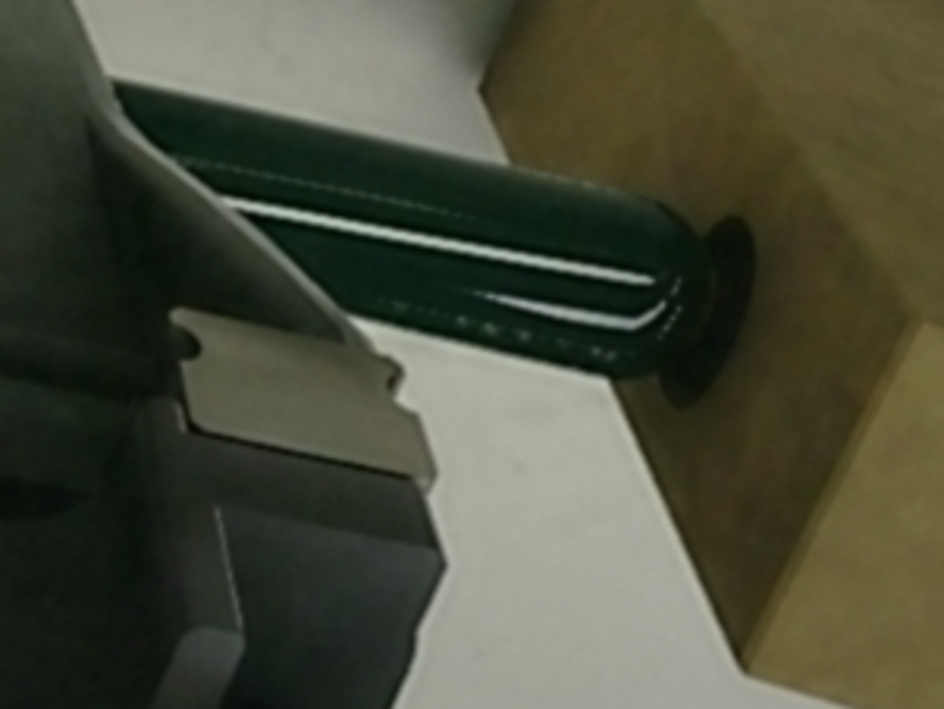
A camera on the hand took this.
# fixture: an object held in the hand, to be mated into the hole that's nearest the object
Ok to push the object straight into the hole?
No. Swing the object's rear end 4° up in the image and 2° away from the camera, pivoting on its leading end. Then guide it straight in.
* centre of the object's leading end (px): (699, 306)
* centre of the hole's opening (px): (705, 311)
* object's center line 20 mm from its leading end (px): (462, 248)
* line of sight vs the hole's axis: 64°
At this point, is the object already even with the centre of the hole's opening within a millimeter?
yes
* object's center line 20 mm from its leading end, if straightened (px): (463, 227)
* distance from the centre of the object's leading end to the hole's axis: 0.2 mm
